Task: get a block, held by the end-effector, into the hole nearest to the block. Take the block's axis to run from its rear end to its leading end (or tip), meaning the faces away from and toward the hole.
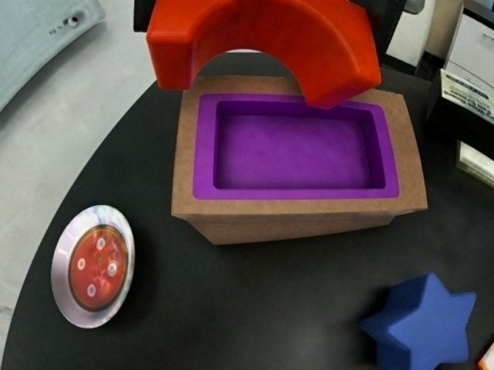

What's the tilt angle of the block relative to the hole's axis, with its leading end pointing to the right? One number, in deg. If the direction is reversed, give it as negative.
-15

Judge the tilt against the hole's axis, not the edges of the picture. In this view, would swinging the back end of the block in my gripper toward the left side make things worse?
No

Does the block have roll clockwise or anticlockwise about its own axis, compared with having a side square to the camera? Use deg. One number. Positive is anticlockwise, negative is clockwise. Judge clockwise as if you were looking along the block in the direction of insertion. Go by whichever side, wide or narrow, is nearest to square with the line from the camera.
+22

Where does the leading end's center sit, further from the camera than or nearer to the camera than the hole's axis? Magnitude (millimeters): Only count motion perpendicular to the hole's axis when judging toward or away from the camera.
further, 18.3 mm

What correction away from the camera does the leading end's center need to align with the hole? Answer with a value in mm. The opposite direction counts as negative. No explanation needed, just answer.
-18.3

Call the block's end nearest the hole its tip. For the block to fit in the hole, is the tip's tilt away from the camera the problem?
Yes

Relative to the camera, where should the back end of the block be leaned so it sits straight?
Away from the camera

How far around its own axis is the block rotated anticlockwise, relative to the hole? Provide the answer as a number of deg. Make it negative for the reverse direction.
-1

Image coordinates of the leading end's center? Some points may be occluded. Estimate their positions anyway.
(252, 60)

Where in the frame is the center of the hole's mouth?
(305, 142)

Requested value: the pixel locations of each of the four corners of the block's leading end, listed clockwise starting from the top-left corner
(172, 20), (323, 47), (328, 111), (158, 90)

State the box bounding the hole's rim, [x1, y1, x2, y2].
[212, 100, 386, 189]

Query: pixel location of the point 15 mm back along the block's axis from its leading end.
(265, 37)

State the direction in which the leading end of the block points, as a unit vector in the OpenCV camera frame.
[-0.24, -0.01, 0.97]

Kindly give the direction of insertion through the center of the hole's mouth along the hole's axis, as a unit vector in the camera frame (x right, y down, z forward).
[-0.03, 0.23, 0.97]

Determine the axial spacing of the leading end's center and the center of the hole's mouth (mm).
14.5 mm

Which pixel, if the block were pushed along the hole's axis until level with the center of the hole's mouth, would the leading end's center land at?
(250, 85)

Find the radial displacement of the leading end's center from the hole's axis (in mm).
32.2 mm
